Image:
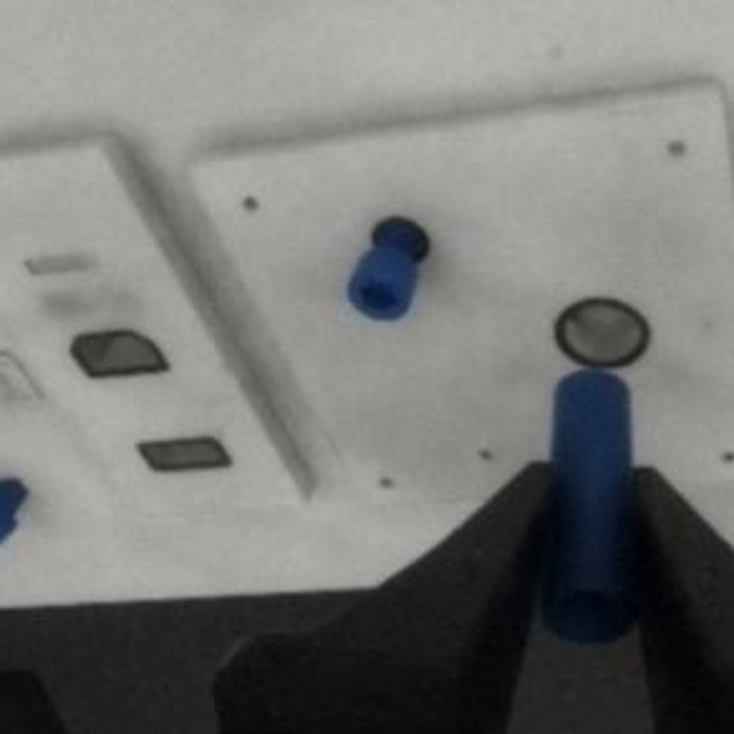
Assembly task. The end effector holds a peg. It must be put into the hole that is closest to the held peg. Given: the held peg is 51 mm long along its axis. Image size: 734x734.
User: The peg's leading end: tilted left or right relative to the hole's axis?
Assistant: left
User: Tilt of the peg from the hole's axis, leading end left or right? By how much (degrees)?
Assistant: left, 3°
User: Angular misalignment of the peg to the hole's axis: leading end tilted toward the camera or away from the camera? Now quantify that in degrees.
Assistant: toward, 1°
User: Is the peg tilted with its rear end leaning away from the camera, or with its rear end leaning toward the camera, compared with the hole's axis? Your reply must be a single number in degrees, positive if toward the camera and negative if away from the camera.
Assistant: -1
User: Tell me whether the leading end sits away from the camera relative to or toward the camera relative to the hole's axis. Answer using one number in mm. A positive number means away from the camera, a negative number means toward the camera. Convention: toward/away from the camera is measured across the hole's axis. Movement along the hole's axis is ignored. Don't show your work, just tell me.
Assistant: -3
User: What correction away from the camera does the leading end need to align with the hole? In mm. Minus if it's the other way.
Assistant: 3
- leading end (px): (592, 394)
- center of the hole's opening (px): (602, 334)
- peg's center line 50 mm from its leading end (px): (586, 615)
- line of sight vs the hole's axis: 42°
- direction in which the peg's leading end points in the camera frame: [0.02, -0.63, 0.78]
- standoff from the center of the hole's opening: 22 mm
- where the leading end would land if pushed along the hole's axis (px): (599, 323)
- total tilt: 3°
